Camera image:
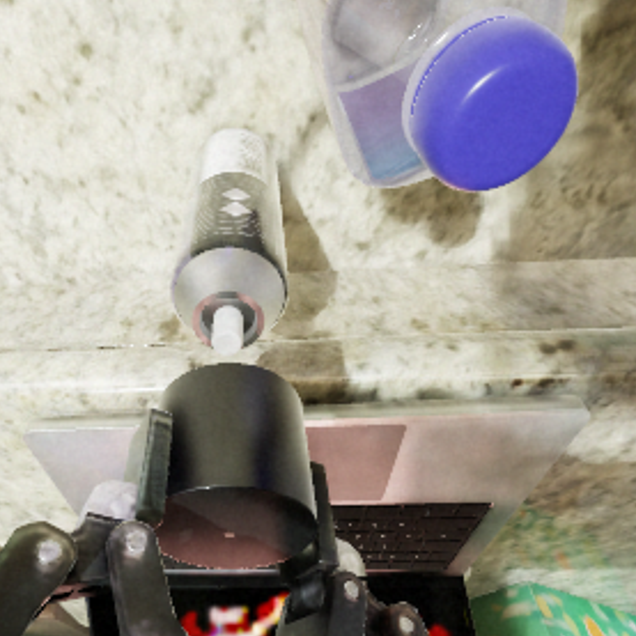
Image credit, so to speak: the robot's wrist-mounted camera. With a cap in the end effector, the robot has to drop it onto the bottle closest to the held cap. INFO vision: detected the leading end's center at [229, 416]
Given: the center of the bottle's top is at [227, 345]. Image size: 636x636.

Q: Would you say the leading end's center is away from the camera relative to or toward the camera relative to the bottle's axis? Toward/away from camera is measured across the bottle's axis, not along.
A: away

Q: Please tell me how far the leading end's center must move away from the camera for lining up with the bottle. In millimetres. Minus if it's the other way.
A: -7

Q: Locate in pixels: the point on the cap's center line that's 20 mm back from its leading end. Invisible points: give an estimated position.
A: [229, 461]

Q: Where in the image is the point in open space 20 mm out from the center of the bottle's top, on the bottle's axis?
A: [225, 381]

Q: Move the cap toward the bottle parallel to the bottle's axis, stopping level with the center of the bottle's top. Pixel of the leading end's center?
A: [231, 358]

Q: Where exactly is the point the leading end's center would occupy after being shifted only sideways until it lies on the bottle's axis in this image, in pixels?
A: [224, 403]
